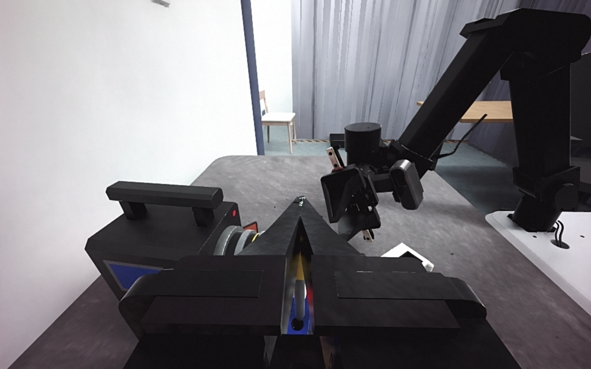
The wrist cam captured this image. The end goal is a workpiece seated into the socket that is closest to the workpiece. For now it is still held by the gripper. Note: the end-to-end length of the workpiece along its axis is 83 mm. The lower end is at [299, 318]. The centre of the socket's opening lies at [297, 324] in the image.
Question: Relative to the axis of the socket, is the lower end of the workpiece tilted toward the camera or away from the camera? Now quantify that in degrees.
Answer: 0°
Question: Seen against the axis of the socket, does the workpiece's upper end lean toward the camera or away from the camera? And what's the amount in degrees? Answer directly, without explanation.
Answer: 0°
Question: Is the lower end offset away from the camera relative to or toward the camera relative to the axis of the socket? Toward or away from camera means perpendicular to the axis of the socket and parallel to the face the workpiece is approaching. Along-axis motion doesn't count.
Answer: away
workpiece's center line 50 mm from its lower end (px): [299, 271]
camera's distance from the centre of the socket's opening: 18.7 cm
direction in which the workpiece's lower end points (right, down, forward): [0.01, 0.88, 0.48]
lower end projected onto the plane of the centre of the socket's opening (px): [299, 318]
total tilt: 0°
